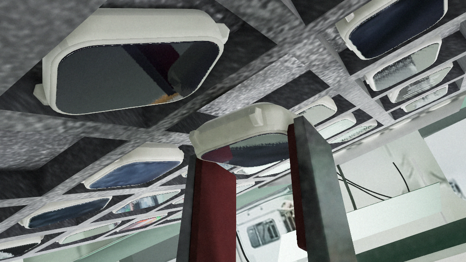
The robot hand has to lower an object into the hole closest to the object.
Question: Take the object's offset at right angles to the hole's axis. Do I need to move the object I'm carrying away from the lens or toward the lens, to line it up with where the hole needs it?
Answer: I need to move it away from the lens.
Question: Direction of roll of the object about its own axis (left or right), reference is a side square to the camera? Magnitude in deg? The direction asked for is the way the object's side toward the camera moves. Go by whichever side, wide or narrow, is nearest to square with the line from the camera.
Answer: Left, 26.6 degrees
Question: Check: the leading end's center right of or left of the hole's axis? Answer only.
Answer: Left
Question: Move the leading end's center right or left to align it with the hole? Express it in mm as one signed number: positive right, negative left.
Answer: 2.8
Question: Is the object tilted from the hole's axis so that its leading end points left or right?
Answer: Right
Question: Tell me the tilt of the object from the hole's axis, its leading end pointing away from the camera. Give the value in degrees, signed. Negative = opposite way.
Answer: 3.1
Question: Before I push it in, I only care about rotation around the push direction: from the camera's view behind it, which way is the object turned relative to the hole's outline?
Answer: Counterclockwise
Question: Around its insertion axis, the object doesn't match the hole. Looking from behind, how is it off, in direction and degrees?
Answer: Counter-clockwise by 1.7°
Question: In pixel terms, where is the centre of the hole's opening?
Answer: [255, 106]
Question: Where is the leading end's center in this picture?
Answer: [255, 123]
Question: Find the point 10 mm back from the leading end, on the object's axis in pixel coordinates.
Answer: [259, 147]
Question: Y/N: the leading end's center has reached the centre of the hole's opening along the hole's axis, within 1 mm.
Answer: No
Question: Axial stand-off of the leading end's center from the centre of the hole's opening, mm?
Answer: 11.0 mm
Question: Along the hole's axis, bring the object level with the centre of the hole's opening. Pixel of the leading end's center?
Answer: [245, 100]
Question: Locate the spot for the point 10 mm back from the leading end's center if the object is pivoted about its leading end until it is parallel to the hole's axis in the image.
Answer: [264, 146]
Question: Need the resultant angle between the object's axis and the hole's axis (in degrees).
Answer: 11.9 degrees
